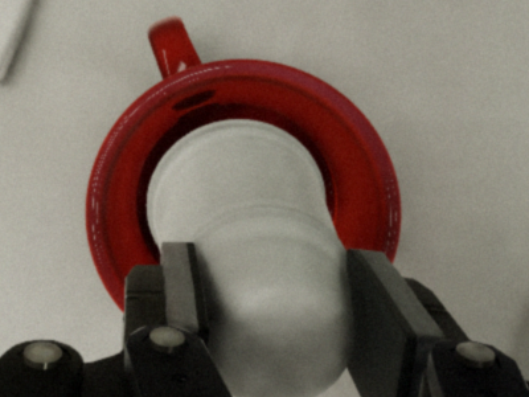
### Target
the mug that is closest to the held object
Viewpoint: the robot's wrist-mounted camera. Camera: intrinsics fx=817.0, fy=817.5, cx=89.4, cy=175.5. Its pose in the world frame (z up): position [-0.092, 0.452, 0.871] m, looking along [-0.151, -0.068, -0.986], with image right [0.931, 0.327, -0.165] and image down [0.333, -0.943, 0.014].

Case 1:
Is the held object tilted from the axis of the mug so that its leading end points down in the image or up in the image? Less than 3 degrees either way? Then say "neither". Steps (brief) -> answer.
Leading end at (234, 203)
50 mm back along its center line: (265, 295)
If it were straight, that would be at (236, 214)
The difference has a component of 81.9 px down in the image
At about 4.97 px/mm, that's 81.9 / 4.97 = 16.5 mm
Its back end leans asin(16.5 / 50) = 19° that way, so its leading end points up in the image
Answer: up
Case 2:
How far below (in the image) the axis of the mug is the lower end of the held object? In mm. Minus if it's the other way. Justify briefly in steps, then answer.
Leading end at (234, 203), mug at (239, 214)
Gap along the axis ≈ 28.7 mm
Pushed straight in, it lands at (233, 198)
Its miss has a component of 15.8 px up in the image
Scale that way ≈ 3.4 px/mm
Offset = 15.8 / 3.4 = 4.6 mm
Answer: -4.6
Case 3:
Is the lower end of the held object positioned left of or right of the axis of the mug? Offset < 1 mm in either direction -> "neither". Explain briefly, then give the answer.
Leading end at (234, 203), mug at (239, 214)
Gap along the axis ≈ 28.7 mm
Pushed straight in, it lands at (233, 198)
Its miss has a component of 5.9 px left
Scale that way ≈ 3.45 px/mm
Offset = 5.9 / 3.45 = 1.7 mm
Answer: left
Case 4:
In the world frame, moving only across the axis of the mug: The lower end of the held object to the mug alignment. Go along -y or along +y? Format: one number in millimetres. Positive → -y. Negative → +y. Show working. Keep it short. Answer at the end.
Move right ≈ 1.7 mm, along [0.94, 0.33, 0.00]
Move down in the image ≈ 4.6 mm, along [0.33, -0.94, 0.00]
y: 1.7 × 0.33 + 4.6 × -0.94 = -3.8 mm
Answer: 3.8
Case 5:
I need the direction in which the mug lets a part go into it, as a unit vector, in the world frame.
[0.00, 0.00, -1.00]
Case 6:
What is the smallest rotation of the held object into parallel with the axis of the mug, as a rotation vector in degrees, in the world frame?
[-16, -13, 0]
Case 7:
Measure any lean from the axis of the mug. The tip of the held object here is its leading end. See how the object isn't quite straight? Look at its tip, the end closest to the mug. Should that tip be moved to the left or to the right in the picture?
Right
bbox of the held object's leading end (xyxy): [146, 118, 323, 281]
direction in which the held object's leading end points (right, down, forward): [0.04, -0.34, 0.94]
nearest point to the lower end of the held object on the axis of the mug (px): (241, 221)
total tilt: 20 degrees
